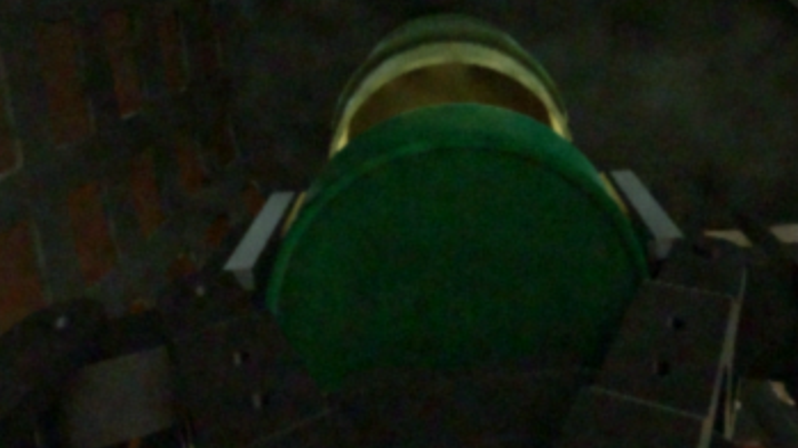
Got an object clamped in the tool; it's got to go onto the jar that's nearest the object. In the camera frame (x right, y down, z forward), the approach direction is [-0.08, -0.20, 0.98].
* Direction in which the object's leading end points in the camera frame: [-0.07, -0.15, 0.99]
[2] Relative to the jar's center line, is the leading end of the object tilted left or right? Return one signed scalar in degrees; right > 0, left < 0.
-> 0.5
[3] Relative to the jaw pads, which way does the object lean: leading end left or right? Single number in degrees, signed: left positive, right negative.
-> 0.1
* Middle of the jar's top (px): (453, 178)
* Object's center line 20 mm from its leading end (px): (461, 318)
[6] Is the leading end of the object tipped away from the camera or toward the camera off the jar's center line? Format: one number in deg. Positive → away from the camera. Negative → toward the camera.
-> 3.0
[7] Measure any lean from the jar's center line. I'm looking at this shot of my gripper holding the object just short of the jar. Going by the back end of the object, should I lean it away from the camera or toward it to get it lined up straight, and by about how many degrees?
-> Away from the camera, 3.0°
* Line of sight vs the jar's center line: 20.6°
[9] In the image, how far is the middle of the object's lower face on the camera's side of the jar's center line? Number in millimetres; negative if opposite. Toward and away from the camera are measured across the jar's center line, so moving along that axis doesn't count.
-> -8.1
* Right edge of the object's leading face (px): (624, 253)
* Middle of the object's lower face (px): (459, 267)
